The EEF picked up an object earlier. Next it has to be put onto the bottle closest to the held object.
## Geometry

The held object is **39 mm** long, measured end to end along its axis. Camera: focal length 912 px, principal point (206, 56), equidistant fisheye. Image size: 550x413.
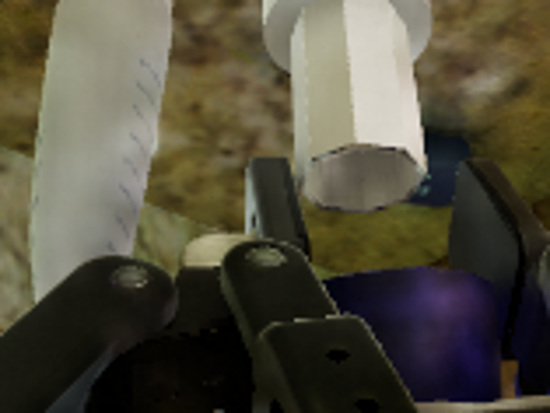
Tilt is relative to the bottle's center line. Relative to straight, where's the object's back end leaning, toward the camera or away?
It's leaning away from the camera.

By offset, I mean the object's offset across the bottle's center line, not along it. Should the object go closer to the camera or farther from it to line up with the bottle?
Closer

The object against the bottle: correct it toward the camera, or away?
toward the camera

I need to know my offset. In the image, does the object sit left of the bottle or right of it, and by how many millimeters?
Right of it, 3.5 mm

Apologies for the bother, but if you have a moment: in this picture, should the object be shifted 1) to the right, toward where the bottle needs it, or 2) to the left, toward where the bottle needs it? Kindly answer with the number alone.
2

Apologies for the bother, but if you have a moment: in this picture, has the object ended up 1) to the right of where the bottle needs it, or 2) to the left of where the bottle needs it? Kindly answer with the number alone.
1
